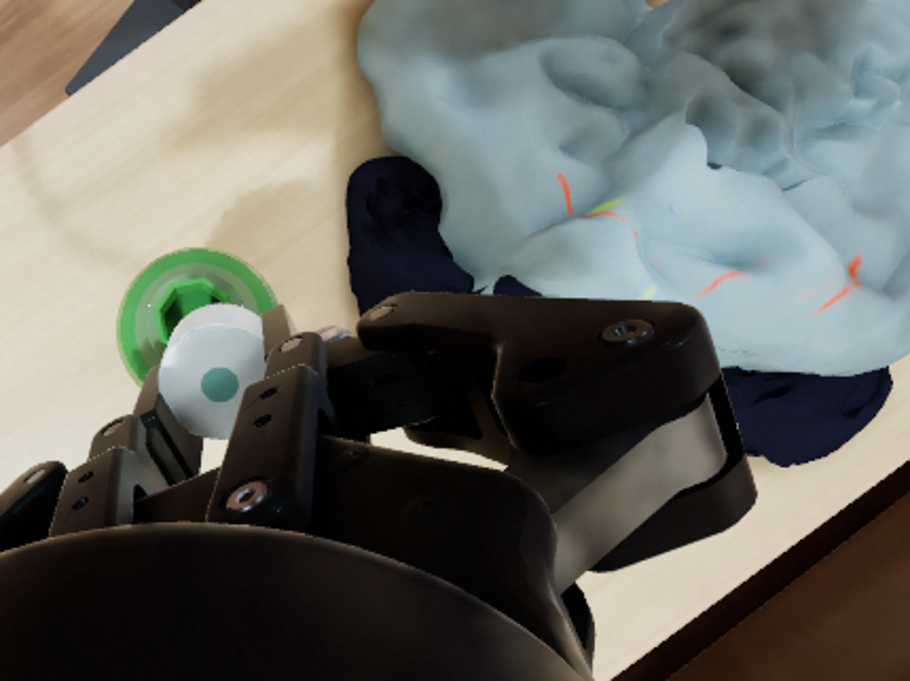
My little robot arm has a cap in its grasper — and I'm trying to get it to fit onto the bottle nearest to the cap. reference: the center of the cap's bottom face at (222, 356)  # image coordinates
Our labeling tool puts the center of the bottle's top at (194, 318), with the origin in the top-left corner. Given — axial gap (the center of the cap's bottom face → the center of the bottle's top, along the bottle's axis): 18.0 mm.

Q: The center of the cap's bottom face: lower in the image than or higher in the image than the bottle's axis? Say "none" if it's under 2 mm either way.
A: lower

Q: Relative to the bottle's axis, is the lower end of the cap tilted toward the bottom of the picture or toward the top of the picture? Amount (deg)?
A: 20 degrees up

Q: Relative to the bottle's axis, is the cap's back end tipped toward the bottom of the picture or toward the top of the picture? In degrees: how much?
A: 20 degrees down
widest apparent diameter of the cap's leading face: 111 px
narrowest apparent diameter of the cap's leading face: 104 px
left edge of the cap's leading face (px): (167, 355)
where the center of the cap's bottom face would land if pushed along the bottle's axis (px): (221, 357)
